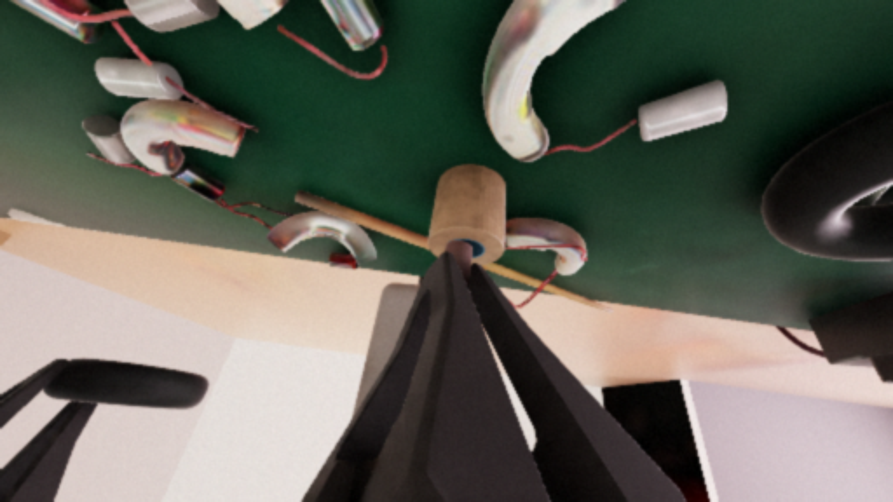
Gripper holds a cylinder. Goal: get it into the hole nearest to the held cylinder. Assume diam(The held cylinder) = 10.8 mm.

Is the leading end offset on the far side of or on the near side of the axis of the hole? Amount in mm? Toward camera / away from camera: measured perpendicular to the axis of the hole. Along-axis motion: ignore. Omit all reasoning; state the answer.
5.9 mm to the near side
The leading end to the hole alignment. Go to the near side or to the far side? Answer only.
Far side
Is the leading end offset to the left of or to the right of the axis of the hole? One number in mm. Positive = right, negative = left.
-2.5
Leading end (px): (459,247)
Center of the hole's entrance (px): (465,249)
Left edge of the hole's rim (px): (447,247)
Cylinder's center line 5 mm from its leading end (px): (457,257)
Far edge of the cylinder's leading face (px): (458,254)
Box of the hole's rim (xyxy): [447, 239, 483, 257]
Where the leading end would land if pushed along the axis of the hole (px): (460,241)
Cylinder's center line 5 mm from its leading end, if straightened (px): (458,258)
